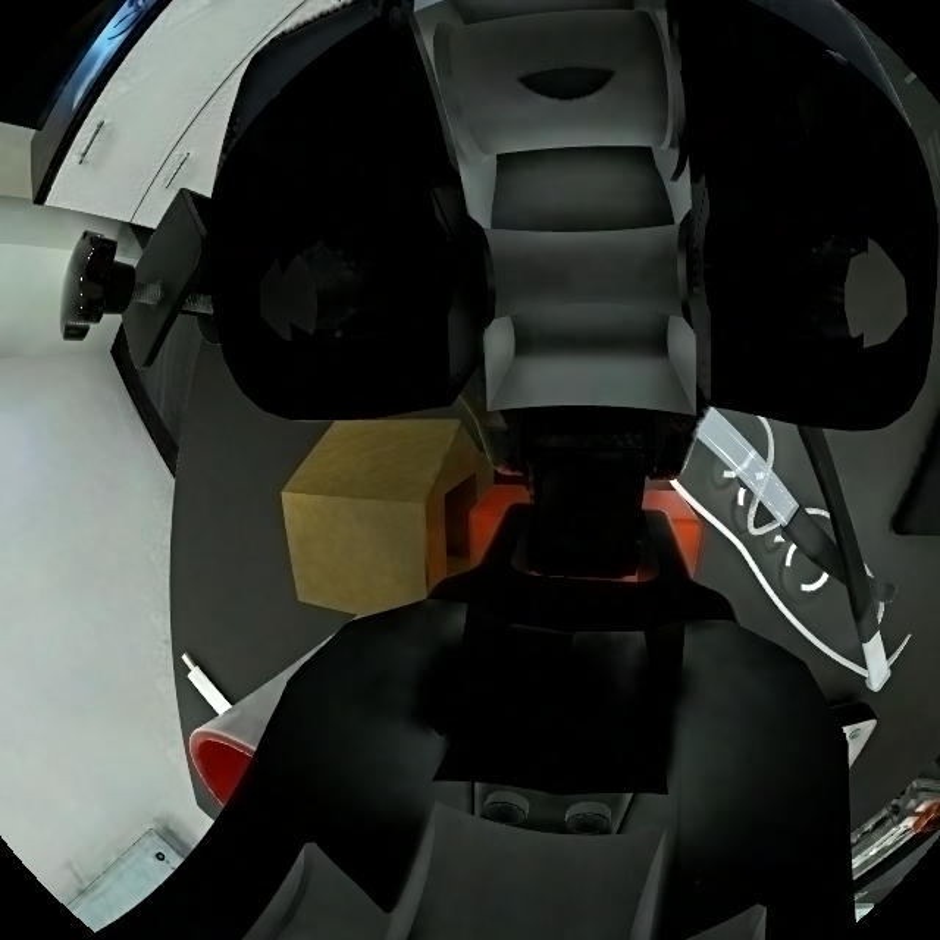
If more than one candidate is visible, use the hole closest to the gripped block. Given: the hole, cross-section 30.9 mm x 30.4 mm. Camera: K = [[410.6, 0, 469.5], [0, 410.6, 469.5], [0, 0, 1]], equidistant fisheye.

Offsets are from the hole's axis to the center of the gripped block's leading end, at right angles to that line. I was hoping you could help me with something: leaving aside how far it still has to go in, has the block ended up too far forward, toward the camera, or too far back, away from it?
back
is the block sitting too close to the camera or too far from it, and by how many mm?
too far from the camera, 4.4 mm
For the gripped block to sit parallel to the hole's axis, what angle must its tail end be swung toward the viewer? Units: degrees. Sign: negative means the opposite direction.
0
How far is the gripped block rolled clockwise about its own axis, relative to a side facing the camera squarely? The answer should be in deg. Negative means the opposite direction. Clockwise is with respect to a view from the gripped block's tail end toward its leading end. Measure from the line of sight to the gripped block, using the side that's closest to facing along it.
-23
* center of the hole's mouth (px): x=463, y=531
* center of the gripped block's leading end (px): x=482, y=541
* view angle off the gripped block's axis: 76°
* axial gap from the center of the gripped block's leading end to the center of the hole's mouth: 5.1 mm
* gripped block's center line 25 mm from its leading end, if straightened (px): x=564, y=547
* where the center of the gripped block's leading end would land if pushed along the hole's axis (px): x=466, y=540
